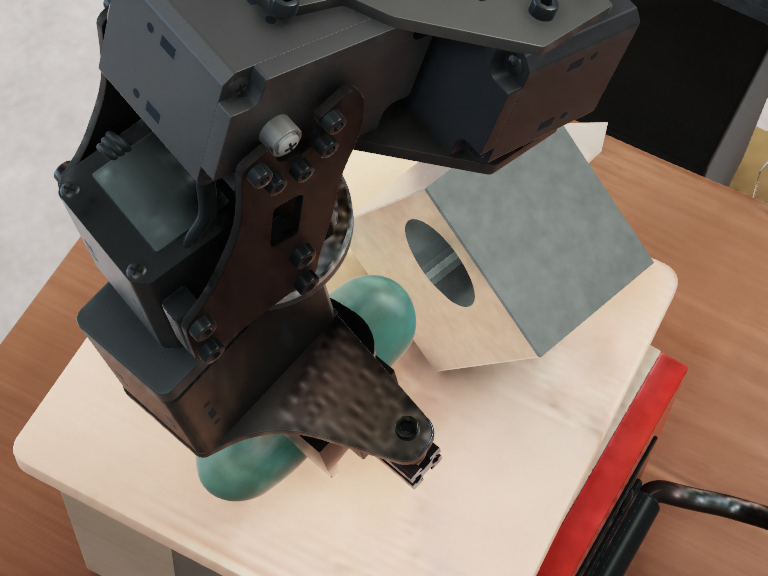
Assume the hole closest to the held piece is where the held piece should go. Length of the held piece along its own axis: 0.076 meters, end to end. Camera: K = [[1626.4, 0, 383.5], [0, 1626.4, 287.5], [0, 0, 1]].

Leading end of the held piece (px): x=401, y=287
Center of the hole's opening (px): x=439, y=263
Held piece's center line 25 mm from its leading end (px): x=339, y=352
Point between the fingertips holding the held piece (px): x=302, y=389
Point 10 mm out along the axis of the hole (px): x=412, y=284
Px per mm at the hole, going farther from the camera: 1.5
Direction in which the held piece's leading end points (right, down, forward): [0.68, -0.70, 0.20]
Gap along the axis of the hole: 11.7 mm
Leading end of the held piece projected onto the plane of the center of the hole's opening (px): x=432, y=263
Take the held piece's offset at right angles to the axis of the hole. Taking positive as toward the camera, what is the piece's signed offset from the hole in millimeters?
-3.6 mm
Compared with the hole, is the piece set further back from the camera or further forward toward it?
Further back
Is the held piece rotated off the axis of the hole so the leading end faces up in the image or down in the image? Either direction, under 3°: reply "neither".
Up
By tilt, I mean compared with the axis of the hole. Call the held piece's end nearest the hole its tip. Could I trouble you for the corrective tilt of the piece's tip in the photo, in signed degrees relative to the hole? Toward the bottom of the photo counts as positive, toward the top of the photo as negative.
+8°
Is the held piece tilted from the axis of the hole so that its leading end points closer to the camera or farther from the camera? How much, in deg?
10° closer
